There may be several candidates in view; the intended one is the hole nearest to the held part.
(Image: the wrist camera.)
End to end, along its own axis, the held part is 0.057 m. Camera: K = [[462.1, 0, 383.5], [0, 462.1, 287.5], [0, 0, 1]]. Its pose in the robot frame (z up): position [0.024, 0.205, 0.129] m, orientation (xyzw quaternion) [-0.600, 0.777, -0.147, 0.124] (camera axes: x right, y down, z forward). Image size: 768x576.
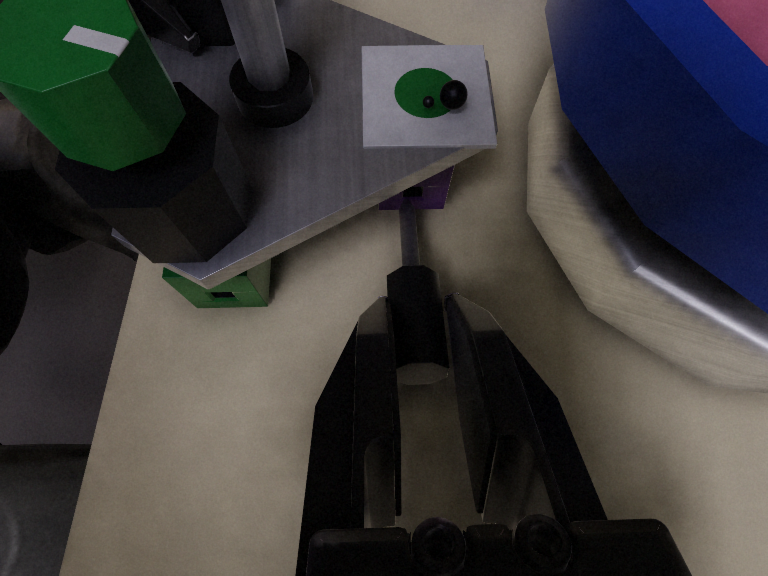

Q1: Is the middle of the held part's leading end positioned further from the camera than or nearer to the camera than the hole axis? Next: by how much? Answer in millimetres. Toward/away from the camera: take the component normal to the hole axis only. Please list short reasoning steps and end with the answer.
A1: Leading end at (406,200), hole at (413,193)
Gap along the axis ≈ 3.9 mm
Pushed straight in, it lands at (405,189)
Its miss has a component of 3.8 px nearer to the camera
Scale that way ≈ 1.75 px/mm
Offset = 3.8 / 1.75 = 2.2 mm
Answer: 2.2 mm nearer

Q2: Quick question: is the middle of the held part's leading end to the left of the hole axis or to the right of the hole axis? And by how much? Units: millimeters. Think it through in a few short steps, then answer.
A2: Leading end at (406,200), hole at (413,193)
Gap along the axis ≈ 3.9 mm
Pushed straight in, it lands at (405,189)
Its miss has a component of 7.5 px to the left
Scale that way ≈ 3.19 px/mm
Offset = 7.5 / 3.19 = 2.4 mm
Answer: 2.4 mm left

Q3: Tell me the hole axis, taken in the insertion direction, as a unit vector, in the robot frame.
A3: [0.97, -0.23, 0.02]

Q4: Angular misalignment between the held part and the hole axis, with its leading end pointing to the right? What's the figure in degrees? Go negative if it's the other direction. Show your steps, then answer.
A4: Leading end at (406,200)
50 mm back along its center line: (417,348)
If it were straight, that would be at (413,360)
The difference has a component of 5.0 px to the right
At about 3.84 px/mm, that's 5.0 / 3.84 = 1.3 mm
Its back end leans asin(1.3 / 50) = 1° that way, so its leading end points to the left
Answer: -1

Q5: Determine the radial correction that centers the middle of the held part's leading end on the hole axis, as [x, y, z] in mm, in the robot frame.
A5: [-0.5, -2.4, -2.0]

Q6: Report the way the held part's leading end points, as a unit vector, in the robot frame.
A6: [0.96, -0.21, -0.18]

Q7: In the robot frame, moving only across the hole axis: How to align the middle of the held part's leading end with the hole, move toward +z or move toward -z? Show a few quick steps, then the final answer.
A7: Move to the right ≈ 2.4 mm, along [-0.23, -0.97, 0.06]
Move further from the camera ≈ 2.2 mm, along [0.01, -0.07, -1.00]
z: 2.4 × 0.06 + 2.2 × -1.0 = -2.1 mm
Answer: -z

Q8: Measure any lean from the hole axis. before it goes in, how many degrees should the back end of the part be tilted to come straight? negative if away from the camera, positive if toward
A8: -11°

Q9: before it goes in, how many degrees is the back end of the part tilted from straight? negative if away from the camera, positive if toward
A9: +11°
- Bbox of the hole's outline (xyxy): [403, 187, 423, 198]
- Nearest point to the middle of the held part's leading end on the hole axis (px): (413,203)
